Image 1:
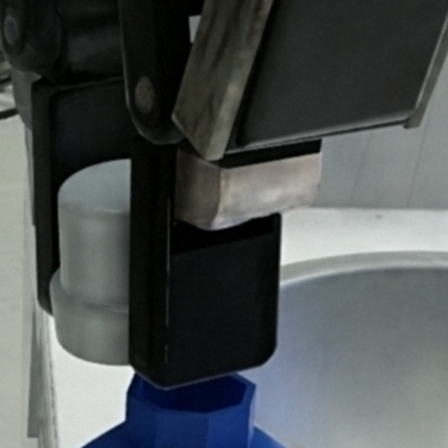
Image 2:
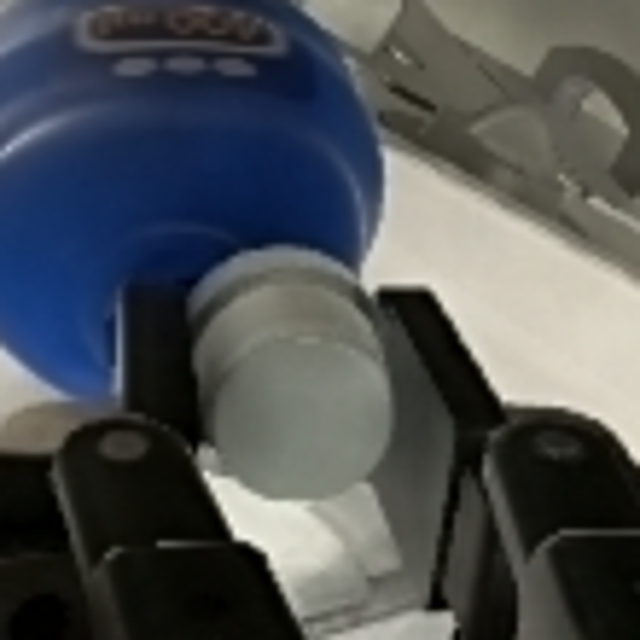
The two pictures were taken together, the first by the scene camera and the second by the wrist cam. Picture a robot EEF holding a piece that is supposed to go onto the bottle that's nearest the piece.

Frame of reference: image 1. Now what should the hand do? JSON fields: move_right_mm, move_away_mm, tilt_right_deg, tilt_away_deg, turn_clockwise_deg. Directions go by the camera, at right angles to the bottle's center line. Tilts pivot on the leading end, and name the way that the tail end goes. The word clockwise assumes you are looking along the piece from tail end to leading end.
{"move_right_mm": 8.1, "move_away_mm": -7.0, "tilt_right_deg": 7, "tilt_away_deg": 5, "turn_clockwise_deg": 0}
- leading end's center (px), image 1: (139, 327)
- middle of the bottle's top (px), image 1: (191, 388)
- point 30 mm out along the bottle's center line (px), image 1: (200, 198)
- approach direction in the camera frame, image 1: [-0.06, 0.90, 0.42]
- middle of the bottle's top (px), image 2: (185, 347)
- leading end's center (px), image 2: (277, 349)
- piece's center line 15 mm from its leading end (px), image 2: (292, 392)
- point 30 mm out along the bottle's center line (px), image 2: (197, 477)
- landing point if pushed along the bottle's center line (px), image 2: (271, 326)
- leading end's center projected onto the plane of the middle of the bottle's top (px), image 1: (138, 366)
